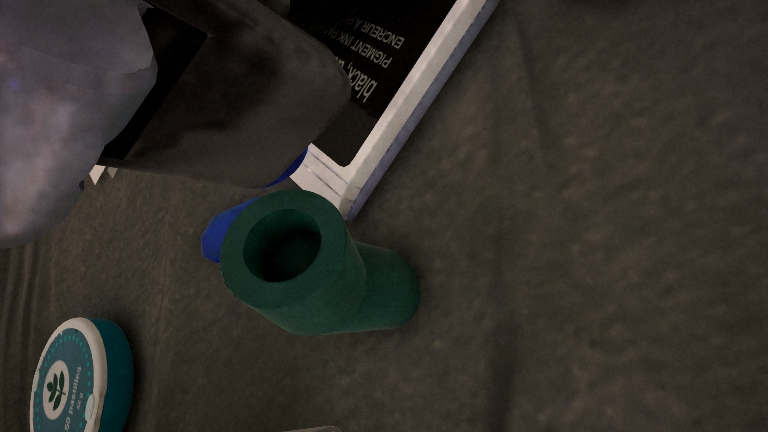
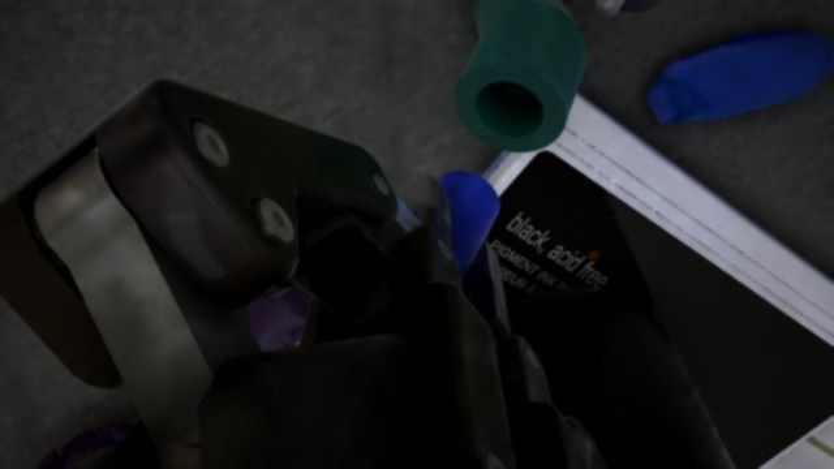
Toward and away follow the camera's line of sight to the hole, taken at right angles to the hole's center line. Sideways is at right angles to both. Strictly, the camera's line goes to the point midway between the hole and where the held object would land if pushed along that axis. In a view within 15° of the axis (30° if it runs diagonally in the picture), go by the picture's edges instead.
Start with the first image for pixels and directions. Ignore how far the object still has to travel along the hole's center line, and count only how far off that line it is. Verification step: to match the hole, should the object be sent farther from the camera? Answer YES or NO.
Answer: NO

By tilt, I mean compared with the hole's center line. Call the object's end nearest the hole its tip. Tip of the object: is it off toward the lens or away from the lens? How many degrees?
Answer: Away from the lens, 6.3°

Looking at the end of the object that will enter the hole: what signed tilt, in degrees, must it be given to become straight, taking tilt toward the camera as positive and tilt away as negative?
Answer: 6.3°

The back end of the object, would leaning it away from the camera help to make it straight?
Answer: Yes

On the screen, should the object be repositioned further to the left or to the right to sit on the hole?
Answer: It should be repositioned further to the left.

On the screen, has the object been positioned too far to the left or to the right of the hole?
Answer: It has been positioned too far to the right.
